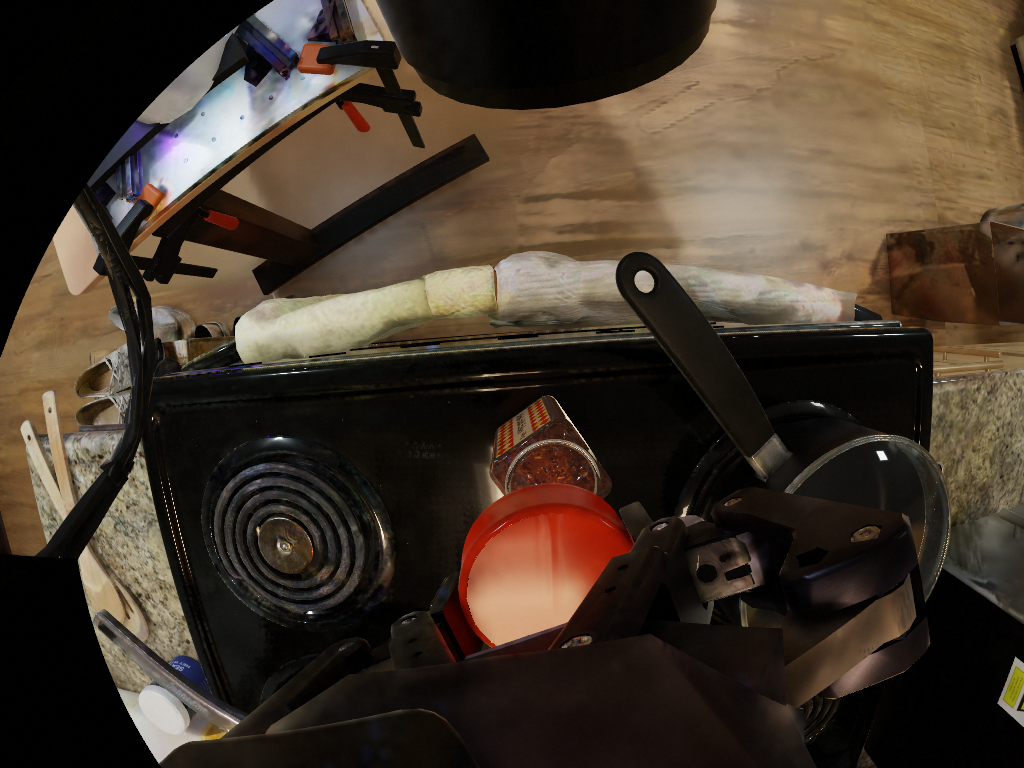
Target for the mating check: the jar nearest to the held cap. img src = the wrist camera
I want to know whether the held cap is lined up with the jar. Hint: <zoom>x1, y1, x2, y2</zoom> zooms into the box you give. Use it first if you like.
<zoom>400, 370, 770, 740</zoom>
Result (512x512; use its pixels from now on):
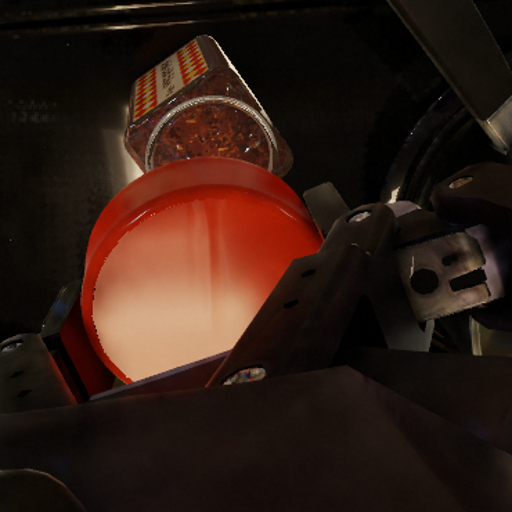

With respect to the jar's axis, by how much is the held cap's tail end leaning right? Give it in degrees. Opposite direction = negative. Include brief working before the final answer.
Leading end at (203, 265)
20 mm back along its center line: (210, 304)
If it were straight, that would be at (209, 304)
The difference has a component of 0.7 px right
At about 4.65 px/mm, that's 0.7 / 4.65 = 0.2 mm
Its tail end leans asin(0.2 / 20) = 1° that way, so its leading end points left
Answer: +1

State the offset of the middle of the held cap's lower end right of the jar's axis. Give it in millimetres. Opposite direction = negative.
-9.2

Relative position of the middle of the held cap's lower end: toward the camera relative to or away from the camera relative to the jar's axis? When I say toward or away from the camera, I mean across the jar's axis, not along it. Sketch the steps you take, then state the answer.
Leading end at (203, 265), jar at (216, 176)
Gap along the axis ≈ 103.8 mm
Pushed straight on, it lands at (185, 147)
Its miss has a component of 35.2 px toward the camera
Scale that way ≈ 2.51 px/mm
Offset = 35.2 / 2.51 = 14.0 mm
Answer: toward
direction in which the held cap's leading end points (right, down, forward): [-0.01, -0.11, 0.99]
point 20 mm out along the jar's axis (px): (221, 194)
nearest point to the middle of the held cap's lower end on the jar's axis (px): (250, 306)
